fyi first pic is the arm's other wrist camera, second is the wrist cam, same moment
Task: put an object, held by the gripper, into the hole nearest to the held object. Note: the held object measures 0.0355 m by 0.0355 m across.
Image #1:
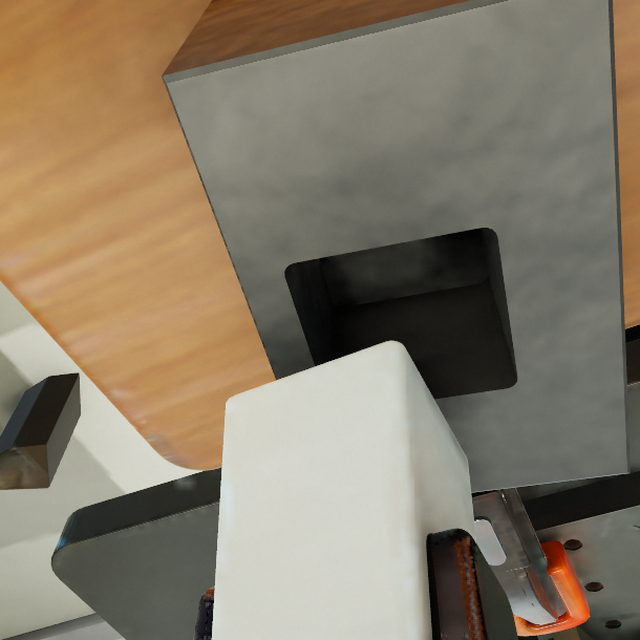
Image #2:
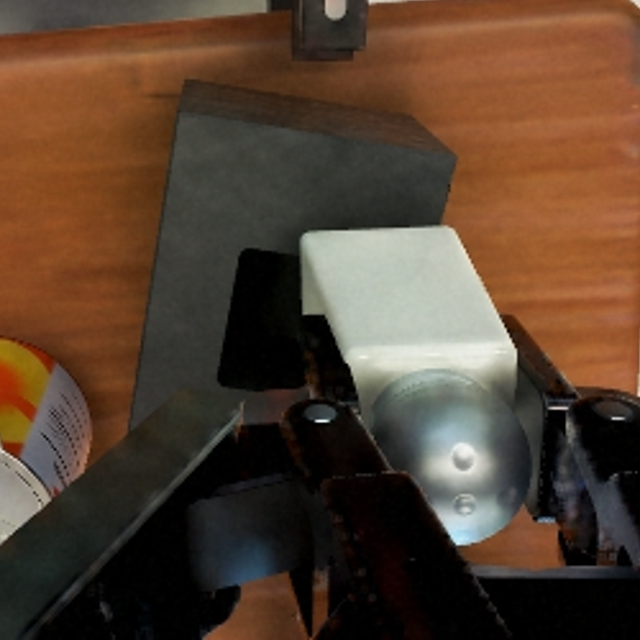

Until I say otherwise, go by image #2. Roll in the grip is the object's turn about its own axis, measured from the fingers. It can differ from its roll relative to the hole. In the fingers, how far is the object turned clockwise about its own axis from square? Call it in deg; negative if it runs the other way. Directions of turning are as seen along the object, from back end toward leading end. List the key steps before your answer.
Across its leading end, its midline runs from [301, 302] to [453, 296]
Square in the fingers, that would run from [301, 300] to [453, 298]
So it's rolled about 2° anticlockwise
Final answer: -2

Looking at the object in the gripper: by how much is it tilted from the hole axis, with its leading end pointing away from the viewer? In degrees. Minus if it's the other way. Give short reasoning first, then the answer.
If it were straight, the object would be seen about 25° from end-on
It's seen about 24° from end-on
Its back end leans 25 - 24 = 1° toward the viewer, so its leading end points away from the viewer
Final answer: 1

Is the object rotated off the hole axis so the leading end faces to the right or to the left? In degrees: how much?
1° right

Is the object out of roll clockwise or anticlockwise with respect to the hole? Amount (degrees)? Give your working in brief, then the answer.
Across its leading end, its midline runs from [301, 302] to [453, 296]
Matched to the hole, that would run from [302, 287] to [451, 311]
So it's rolled about 12° anticlockwise
Final answer: 12° anticlockwise

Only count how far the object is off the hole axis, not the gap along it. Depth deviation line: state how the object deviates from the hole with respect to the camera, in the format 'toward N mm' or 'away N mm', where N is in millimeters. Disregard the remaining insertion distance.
toward 6.0 mm
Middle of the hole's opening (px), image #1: [405, 328]
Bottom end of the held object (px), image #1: [349, 429]
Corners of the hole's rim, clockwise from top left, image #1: [281, 265], [495, 225], [519, 386], [331, 414]
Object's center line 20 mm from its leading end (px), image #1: [351, 520]
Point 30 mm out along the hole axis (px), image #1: [418, 454]
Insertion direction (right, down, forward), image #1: [0.05, -0.53, 0.85]
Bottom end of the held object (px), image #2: [377, 299]
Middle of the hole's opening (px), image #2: [302, 329]
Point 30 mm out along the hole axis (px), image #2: [316, 389]
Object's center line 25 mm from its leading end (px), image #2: [396, 345]
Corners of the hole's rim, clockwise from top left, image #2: [240, 246], [394, 270], [362, 408], [215, 385]
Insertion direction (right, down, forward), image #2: [0.01, -0.26, 0.97]
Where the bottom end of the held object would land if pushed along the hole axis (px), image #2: [370, 284]
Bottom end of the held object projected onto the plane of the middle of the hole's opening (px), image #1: [349, 394]

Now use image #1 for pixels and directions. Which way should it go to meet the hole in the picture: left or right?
Right

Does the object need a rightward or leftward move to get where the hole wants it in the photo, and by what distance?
Rightward, 11.4 mm
